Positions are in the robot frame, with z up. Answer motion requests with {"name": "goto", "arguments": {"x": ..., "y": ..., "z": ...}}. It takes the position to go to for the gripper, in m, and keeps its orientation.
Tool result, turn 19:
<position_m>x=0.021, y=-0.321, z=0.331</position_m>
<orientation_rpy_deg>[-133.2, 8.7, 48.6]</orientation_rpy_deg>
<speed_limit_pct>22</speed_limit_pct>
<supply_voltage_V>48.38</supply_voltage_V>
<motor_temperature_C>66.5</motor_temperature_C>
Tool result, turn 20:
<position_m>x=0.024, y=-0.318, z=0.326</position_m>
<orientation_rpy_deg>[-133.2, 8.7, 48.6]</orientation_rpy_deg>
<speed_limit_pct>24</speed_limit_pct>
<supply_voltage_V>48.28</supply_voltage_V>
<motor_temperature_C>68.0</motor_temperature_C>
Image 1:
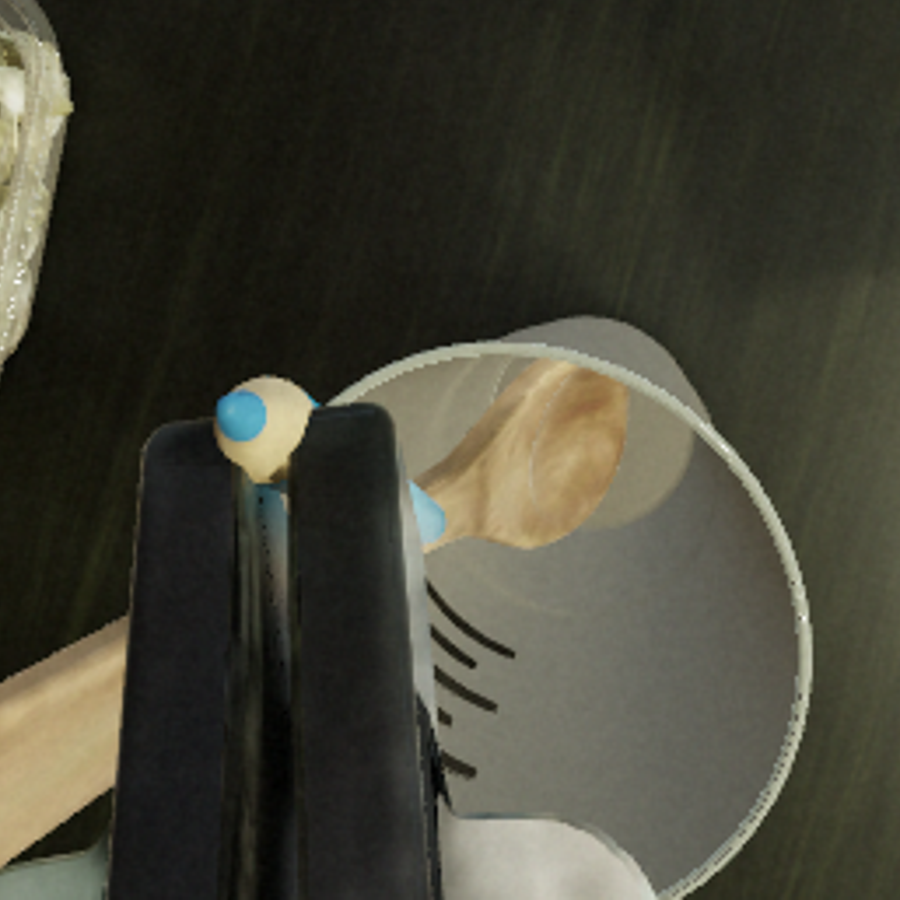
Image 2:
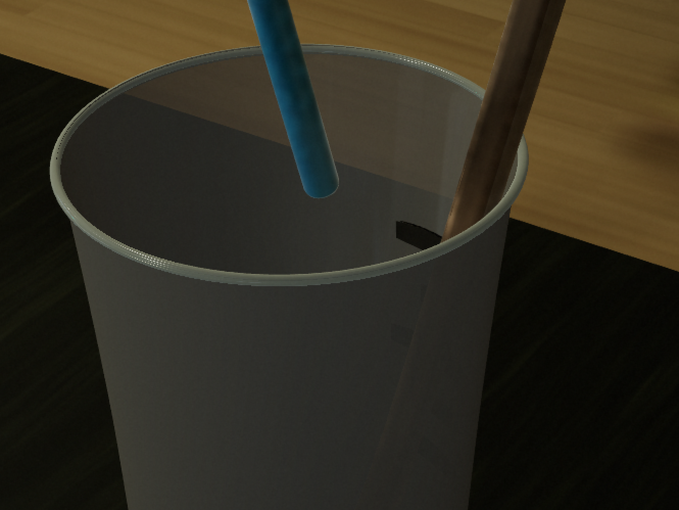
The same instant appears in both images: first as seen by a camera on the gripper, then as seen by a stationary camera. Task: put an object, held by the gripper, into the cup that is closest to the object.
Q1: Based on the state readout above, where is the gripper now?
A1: x=0.024, y=-0.318, z=0.326

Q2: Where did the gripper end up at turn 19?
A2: x=0.021, y=-0.321, z=0.331

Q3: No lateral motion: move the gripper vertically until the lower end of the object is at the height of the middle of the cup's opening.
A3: {"name": "goto", "arguments": {"x": 0.024, "y": -0.318, "z": 0.322}}
